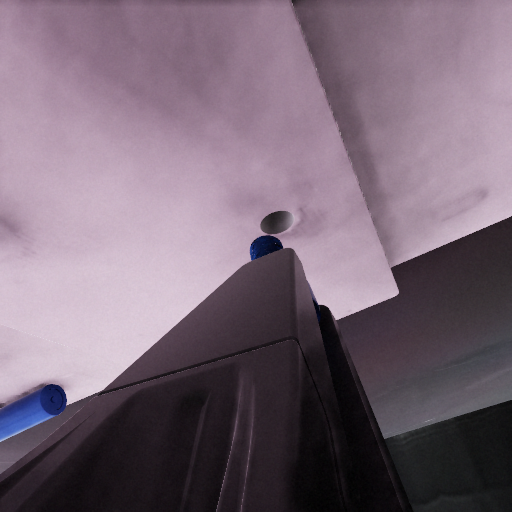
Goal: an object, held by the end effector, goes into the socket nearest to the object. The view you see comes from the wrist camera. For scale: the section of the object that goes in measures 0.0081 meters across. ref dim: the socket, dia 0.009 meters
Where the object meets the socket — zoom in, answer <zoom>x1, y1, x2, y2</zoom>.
<zoom>220, 170, 350, 300</zoom>
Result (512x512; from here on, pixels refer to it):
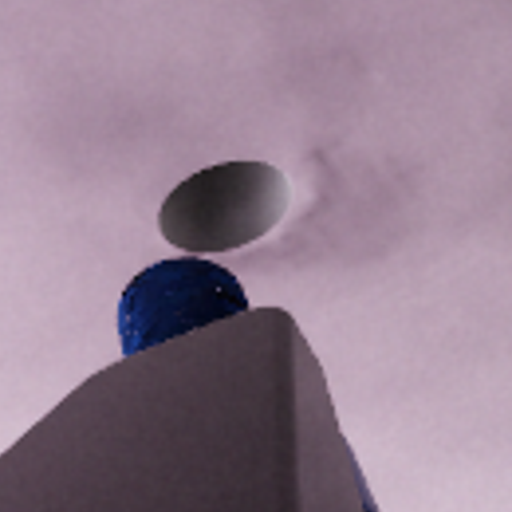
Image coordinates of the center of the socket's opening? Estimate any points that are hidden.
x=226, y=209
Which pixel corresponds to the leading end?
x=180, y=311
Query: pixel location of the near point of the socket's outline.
x=214, y=167
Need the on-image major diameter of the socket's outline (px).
135 px
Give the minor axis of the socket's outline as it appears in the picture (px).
83 px
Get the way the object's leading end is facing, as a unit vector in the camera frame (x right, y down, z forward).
[-0.12, -0.48, 0.87]
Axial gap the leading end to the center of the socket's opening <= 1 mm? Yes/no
no
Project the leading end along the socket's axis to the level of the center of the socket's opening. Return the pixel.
x=147, y=202
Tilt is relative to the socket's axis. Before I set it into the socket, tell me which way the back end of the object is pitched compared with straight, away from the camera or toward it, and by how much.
Toward the camera by 26°
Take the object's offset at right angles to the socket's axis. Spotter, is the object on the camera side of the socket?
Yes
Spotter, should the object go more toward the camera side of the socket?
No
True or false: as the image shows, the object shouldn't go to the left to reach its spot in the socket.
True
